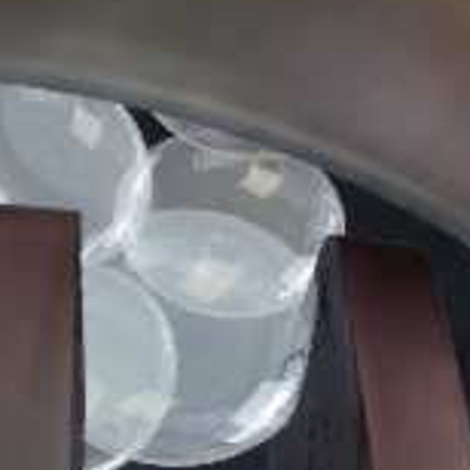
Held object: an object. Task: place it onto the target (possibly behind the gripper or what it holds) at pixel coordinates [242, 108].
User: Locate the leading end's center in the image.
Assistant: x=177, y=299
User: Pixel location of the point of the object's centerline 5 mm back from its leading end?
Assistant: x=179, y=356
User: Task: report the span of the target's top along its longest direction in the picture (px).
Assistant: 154
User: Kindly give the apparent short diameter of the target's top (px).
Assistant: 109
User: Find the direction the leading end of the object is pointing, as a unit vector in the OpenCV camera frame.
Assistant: [-0.04, -0.47, 0.88]
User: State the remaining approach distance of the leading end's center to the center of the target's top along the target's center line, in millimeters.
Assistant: 17.3 mm
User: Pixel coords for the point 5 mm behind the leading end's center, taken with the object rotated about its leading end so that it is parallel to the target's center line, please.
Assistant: x=166, y=362
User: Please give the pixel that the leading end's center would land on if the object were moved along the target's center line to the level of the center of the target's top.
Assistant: x=208, y=110
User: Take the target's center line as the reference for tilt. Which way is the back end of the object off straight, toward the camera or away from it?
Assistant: Toward the camera, by 8°.
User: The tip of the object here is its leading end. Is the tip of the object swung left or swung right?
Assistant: It's swung left.
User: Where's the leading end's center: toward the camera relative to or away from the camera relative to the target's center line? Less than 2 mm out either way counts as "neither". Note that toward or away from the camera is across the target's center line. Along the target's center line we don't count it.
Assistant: neither
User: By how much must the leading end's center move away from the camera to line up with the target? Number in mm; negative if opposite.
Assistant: -0.8
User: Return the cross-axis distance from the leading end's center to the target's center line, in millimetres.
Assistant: 2.6
